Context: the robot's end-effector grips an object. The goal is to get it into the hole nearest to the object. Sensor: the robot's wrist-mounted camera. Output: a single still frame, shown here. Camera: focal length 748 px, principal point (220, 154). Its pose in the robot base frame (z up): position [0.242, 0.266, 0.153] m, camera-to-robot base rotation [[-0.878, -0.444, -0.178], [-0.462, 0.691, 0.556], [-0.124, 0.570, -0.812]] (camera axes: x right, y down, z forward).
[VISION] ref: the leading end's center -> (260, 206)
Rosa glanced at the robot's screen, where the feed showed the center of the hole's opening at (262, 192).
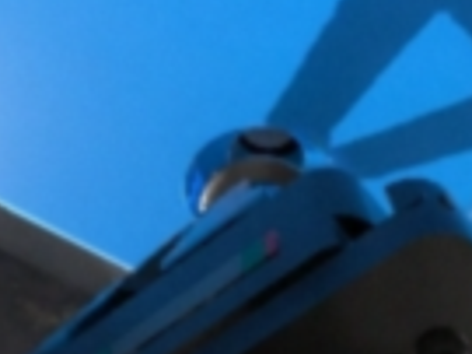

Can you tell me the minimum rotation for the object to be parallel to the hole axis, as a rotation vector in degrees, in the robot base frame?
[-5, -1, 0]
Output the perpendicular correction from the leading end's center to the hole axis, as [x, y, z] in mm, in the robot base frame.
[-0.1, 0.4, 0.0]
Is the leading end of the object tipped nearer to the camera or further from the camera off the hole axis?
further
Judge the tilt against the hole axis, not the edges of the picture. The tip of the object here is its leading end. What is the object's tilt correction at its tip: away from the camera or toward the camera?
The tip needs 5° toward the camera.
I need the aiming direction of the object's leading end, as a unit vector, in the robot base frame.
[-0.01, 0.10, -1.00]
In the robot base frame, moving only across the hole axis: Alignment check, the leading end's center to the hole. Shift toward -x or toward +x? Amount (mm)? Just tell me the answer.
-x, 0.1 mm
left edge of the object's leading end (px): (201, 199)
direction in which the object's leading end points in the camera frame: [0.09, -0.50, 0.86]
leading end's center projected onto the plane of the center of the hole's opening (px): (262, 191)
